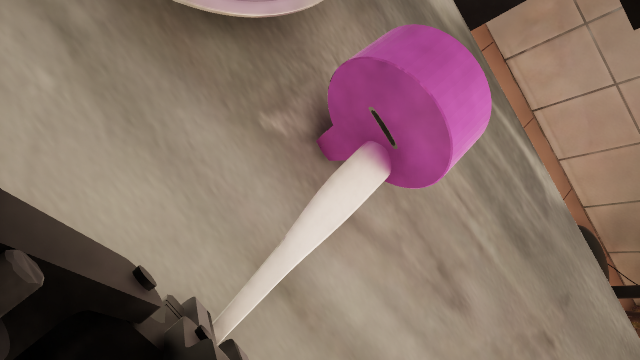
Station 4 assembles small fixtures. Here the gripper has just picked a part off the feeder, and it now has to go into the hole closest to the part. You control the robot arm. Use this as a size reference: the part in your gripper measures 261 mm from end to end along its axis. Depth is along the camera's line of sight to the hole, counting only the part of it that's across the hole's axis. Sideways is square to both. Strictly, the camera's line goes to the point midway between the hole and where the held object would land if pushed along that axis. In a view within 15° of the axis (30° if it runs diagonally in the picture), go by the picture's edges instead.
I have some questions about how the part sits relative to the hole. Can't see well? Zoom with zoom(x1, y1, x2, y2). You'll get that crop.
zoom(270, 60, 460, 250)
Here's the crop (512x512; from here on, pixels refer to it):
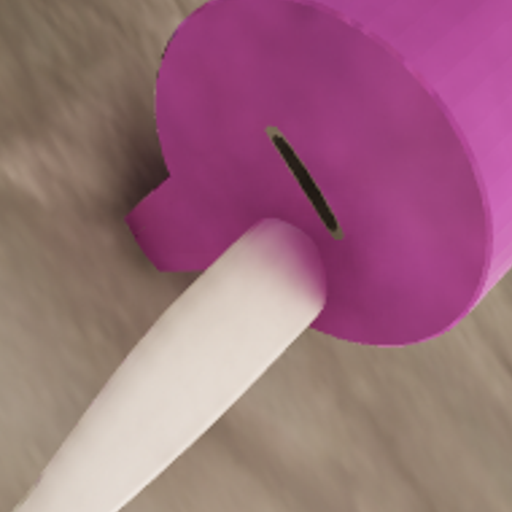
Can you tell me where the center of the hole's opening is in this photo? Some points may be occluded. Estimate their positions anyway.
[307, 183]
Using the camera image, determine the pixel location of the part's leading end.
[311, 242]
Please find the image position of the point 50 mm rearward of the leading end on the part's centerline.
[105, 465]
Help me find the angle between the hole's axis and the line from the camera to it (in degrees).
50°
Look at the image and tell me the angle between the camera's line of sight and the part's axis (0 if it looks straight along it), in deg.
51°
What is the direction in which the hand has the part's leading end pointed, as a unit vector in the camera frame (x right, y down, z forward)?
[0.60, -0.61, 0.52]
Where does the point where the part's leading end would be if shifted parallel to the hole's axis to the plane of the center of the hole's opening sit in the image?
[338, 217]
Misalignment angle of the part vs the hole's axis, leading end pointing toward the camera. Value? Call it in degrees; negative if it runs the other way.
-1
